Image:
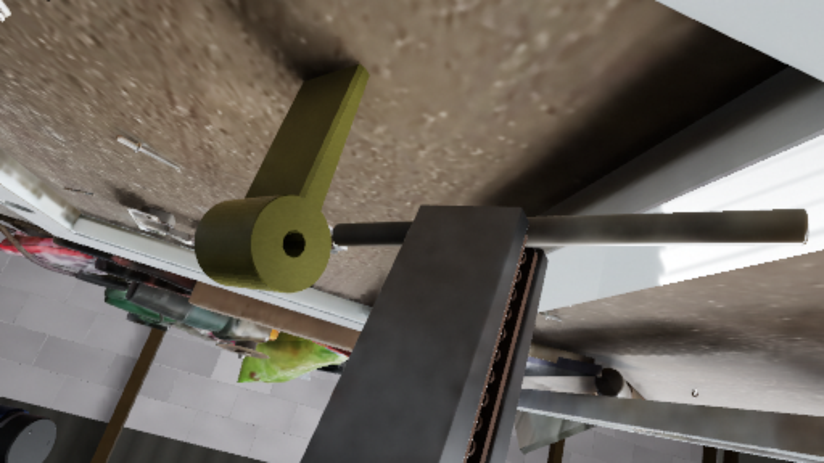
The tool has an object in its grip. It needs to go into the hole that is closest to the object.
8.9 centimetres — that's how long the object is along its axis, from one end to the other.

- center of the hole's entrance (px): (294, 243)
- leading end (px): (338, 234)
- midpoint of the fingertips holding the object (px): (480, 245)
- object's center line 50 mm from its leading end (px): (541, 231)
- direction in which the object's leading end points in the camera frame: [-0.85, 0.02, 0.52]
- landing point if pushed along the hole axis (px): (302, 235)
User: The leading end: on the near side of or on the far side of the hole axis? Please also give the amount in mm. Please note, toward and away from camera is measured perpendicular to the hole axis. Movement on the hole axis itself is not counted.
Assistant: far side, 2.5 mm
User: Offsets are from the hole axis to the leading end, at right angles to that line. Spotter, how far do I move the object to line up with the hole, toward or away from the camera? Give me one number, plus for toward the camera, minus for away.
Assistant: +2.5 mm
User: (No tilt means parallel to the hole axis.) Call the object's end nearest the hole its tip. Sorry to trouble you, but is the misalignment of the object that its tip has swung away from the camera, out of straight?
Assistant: No
